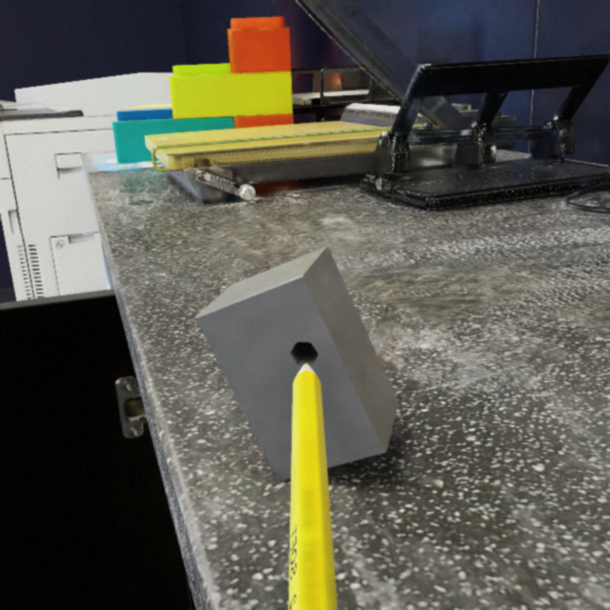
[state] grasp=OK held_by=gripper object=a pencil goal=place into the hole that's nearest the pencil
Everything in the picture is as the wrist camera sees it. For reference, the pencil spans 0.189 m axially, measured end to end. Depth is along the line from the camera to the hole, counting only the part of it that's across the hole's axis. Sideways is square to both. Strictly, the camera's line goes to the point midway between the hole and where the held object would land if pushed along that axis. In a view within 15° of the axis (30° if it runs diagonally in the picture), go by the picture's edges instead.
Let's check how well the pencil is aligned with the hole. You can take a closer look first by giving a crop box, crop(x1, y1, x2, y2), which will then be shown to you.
crop(240, 300, 370, 430)
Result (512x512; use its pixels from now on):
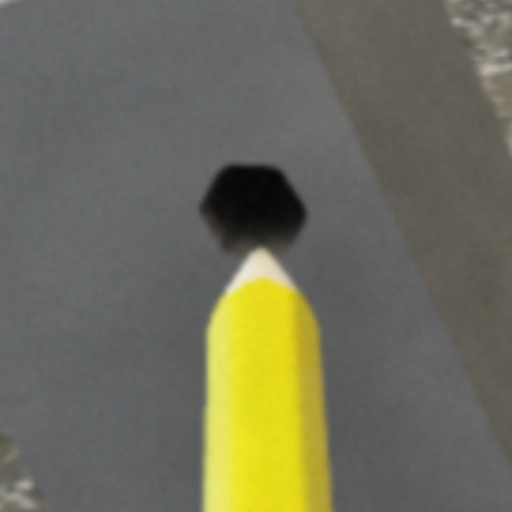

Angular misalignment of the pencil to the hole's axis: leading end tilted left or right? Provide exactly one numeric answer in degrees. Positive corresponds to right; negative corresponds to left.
-12

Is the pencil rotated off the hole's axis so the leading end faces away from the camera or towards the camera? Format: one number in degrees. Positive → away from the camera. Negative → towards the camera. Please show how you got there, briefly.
Leading end at (260, 246)
30 mm back along its center line: (266, 436)
If it were straight, that would be at (144, 443)
The difference has a component of 61.3 px towards the camera
At about 13.7 px/mm, that's 61.3 / 13.7 = 4.5 mm
Its tail end leans asin(4.5 / 30) = 9° that way, so its leading end points away from the camera
So: 9

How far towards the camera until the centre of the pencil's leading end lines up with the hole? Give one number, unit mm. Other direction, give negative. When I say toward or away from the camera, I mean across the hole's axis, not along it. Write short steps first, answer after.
Leading end at (260, 246), hole at (253, 212)
Gap along the axis ≈ 11.1 mm
Pushed straight in, it lands at (295, 186)
Its miss has a component of 44.2 px towards the camera
Scale that way ≈ 11.55 px/mm
Offset = 44.2 / 11.55 = 3.8 mm
So: -3.8
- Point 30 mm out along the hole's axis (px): (143, 391)
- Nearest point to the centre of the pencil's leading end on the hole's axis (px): (215, 272)
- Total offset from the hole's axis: 4.2 mm
